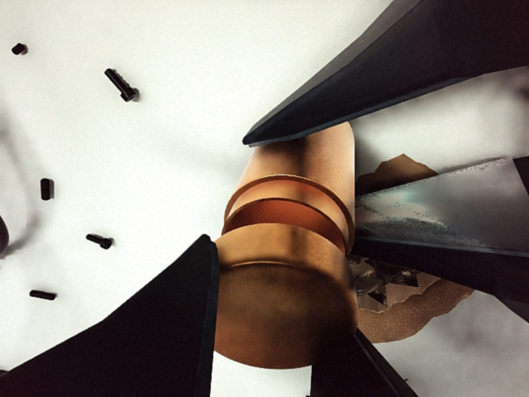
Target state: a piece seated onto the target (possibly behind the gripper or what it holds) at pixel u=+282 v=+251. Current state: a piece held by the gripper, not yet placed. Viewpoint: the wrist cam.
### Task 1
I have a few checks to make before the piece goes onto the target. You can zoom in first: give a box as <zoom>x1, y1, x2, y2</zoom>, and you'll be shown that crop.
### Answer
<zoom>180, 100, 420, 340</zoom>
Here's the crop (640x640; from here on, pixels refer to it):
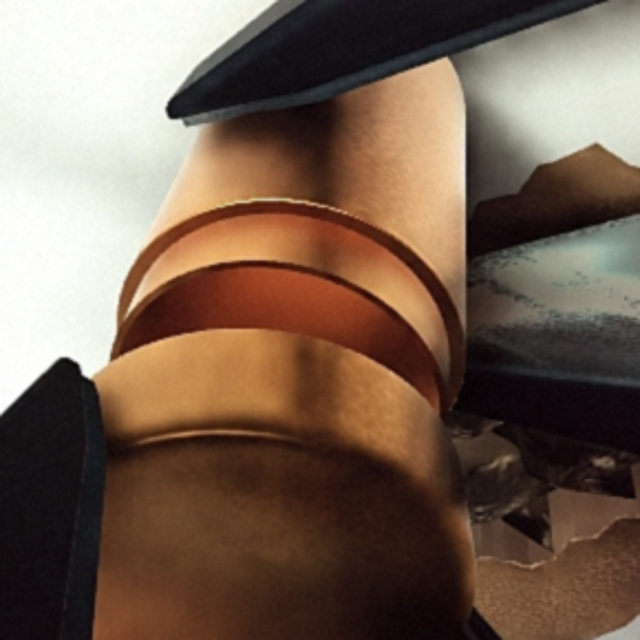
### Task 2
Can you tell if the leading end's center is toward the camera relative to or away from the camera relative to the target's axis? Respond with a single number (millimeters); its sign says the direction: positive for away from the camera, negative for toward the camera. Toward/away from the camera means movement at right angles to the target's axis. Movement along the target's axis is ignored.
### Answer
0
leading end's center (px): [251, 488]
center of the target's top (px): [272, 404]
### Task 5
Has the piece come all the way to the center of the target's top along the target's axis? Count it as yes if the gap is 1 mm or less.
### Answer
no
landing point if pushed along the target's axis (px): [270, 406]
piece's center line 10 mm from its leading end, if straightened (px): [227, 588]
